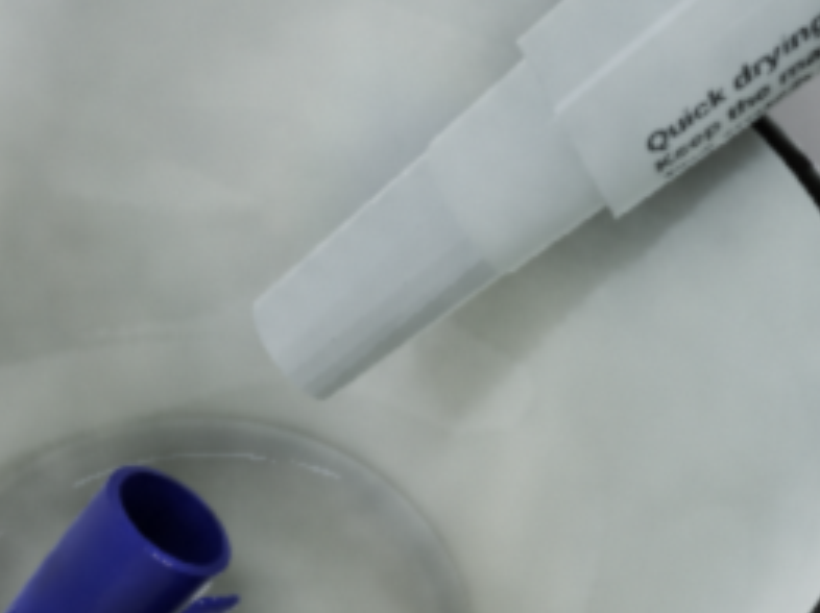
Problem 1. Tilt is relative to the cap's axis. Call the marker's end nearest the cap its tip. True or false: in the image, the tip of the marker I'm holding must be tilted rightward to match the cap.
True

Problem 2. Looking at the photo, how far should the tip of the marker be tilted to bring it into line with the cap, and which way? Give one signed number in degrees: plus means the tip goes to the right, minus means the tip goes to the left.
9°

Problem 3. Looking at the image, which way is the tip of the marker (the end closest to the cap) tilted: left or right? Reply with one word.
left

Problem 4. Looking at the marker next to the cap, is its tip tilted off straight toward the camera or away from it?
Its tip is tilted off away from the camera.

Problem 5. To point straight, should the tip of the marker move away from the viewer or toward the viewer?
toward

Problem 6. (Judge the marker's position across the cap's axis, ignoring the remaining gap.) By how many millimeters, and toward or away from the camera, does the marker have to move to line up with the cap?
2.4 mm toward the camera.

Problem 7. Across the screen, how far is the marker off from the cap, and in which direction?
2.1 mm to the left

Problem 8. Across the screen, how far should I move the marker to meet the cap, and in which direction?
2.1 mm to the right

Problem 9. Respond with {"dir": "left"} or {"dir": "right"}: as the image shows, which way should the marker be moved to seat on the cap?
{"dir": "right"}
